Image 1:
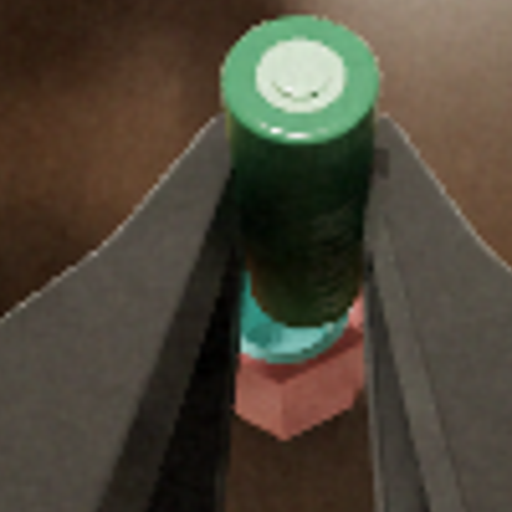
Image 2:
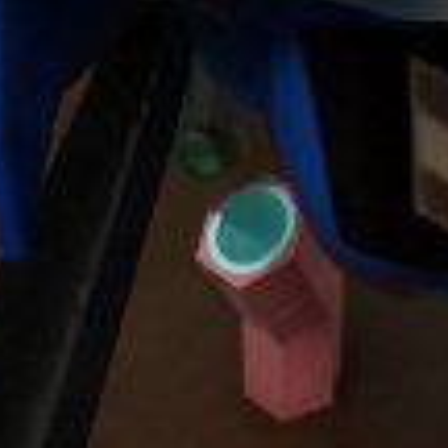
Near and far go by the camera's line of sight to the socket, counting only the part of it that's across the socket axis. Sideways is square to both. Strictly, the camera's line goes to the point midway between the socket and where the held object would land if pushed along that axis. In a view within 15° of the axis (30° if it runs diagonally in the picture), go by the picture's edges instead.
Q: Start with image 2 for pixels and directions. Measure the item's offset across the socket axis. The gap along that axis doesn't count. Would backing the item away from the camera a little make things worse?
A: Yes
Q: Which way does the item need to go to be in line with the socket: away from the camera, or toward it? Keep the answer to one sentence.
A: It needs to go toward the camera.
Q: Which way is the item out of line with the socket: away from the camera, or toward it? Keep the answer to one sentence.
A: It is out of line away from the camera.
